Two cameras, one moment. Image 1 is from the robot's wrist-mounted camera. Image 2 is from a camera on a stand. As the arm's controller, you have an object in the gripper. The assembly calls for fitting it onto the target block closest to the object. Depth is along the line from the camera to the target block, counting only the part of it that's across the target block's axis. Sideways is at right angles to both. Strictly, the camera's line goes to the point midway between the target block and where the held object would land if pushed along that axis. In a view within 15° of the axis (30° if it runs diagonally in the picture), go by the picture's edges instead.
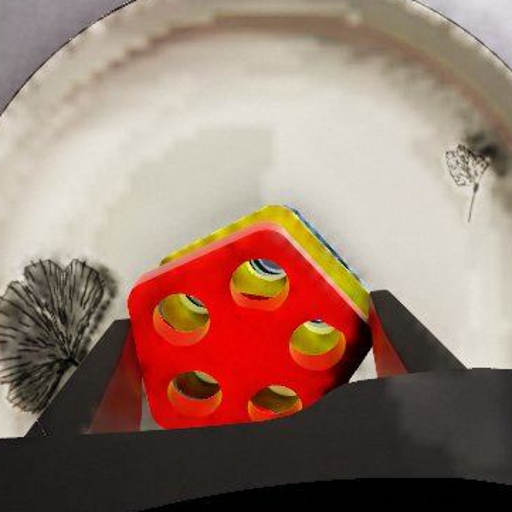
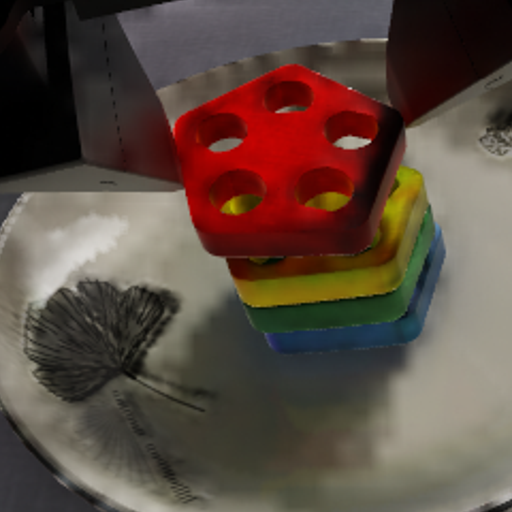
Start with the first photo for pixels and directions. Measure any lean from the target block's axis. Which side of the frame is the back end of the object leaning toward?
Right
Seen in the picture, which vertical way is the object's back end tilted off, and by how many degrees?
Down, 13°
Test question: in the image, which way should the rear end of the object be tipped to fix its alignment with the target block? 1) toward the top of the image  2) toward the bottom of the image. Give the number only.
1
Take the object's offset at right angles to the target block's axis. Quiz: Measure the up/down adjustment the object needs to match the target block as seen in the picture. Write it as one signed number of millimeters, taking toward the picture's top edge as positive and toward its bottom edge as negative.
+2.5 mm
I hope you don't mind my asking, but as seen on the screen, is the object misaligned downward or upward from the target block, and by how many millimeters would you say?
Downward, 2.5 mm
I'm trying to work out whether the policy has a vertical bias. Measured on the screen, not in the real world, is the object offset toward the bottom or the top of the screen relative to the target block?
Bottom
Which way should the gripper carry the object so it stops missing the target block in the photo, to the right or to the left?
It should carry it to the right.
